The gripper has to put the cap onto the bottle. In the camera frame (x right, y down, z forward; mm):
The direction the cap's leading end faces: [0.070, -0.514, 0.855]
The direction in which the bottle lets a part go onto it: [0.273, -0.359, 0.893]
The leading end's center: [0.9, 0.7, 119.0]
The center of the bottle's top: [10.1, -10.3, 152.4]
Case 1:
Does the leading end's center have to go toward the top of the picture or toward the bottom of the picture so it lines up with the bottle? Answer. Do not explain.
down
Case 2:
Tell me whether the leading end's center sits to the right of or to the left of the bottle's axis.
right
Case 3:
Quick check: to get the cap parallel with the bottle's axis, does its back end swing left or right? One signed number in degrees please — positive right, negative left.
-12
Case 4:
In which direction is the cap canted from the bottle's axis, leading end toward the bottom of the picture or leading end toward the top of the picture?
up
